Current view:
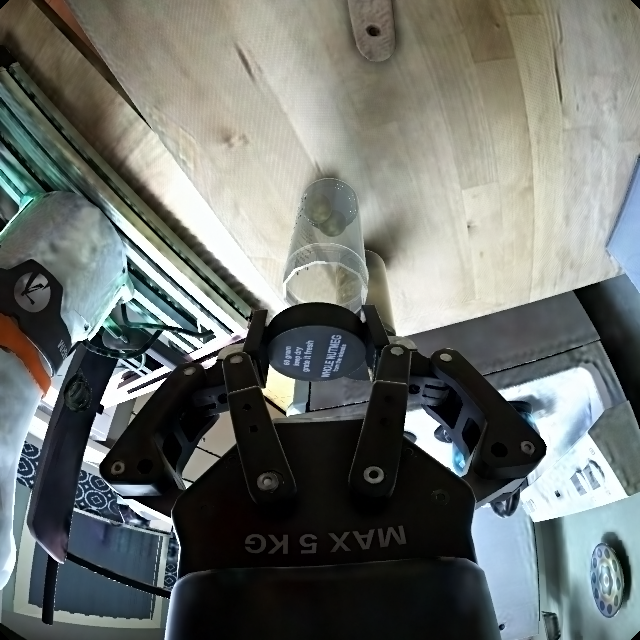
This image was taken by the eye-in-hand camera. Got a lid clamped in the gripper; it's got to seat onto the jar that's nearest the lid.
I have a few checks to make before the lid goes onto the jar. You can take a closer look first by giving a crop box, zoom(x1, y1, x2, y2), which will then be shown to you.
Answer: zoom(210, 200, 400, 390)
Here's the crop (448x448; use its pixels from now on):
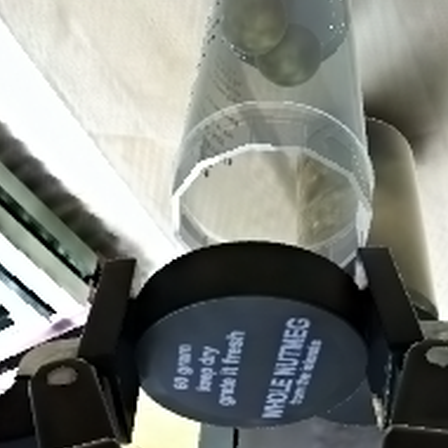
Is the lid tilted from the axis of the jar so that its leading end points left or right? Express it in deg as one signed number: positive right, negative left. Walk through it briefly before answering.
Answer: Leading end at (250, 320)
10 mm back along its center line: (251, 358)
If it were straight, that would be at (248, 357)
The difference has a component of 3.1 px right
At about 4.79 px/mm, that's 3.1 / 4.79 = 0.6 mm
Its back end leans asin(0.6 / 10) = 3° that way, so its leading end points left
So: -3
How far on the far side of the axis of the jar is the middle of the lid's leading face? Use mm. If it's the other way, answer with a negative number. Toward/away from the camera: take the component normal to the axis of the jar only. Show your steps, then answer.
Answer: Leading end at (250, 320), jar at (271, 223)
Gap along the axis ≈ 16.4 mm
Pushed straight on, it lands at (253, 264)
Its miss has a component of 41.8 px away from the camera
Scale that way ≈ 3.1 px/mm
Offset = 41.8 / 3.1 = 13.5 mm
So: 13.5
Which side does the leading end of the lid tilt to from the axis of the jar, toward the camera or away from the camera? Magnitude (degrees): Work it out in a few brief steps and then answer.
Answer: If it were straight, the lid would be seen about 52° from end-on
It's seen about 53° from end-on
Its back end leans 53 - 52 = 1° away from the camera, so its leading end points toward the camera
So: toward, 1°
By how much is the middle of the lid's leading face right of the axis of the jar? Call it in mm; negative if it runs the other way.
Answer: -3.6
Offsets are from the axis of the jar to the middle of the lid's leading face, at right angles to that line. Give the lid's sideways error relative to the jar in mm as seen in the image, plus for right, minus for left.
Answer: -3.6 mm
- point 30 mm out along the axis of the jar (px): (267, 333)
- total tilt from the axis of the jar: 4°
